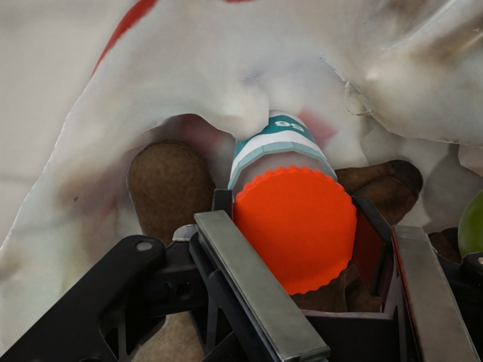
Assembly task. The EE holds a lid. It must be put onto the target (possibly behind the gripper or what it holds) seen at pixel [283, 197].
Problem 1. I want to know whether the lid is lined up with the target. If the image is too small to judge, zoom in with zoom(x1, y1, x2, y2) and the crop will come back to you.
zoom(160, 70, 400, 310)
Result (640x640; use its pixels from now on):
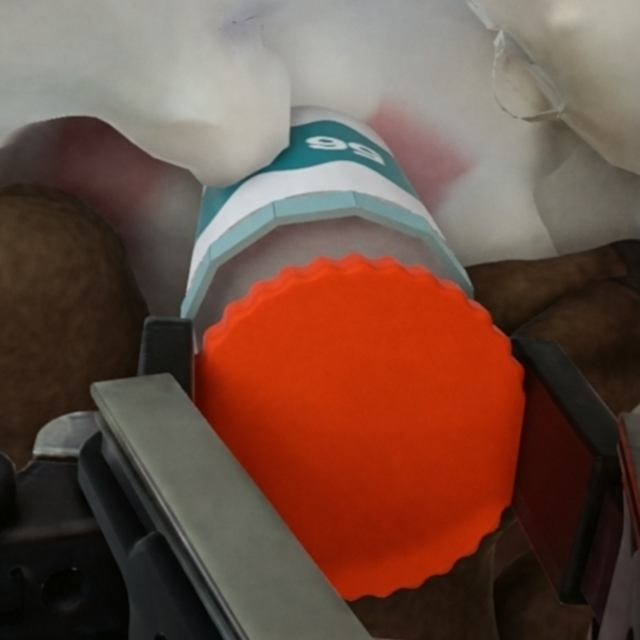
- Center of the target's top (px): [329, 340]
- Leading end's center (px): [348, 421]
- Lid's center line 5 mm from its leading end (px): [354, 432]
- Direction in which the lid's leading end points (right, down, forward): [-0.04, -0.23, 0.97]
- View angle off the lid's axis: 22°
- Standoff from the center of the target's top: 9.6 mm
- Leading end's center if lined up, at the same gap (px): [336, 375]
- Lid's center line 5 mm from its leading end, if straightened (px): [352, 441]
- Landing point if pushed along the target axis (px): [341, 384]

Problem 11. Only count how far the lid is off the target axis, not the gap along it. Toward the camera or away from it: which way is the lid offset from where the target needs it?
Away

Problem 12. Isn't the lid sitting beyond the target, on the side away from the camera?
Yes

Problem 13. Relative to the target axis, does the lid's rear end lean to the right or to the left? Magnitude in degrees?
5° right

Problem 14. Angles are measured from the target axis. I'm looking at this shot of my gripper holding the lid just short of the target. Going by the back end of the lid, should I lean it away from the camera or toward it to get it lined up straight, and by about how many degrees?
Away from the camera, 16°

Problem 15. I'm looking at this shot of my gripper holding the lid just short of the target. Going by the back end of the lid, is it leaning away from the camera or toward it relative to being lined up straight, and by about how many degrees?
Toward the camera, 16°
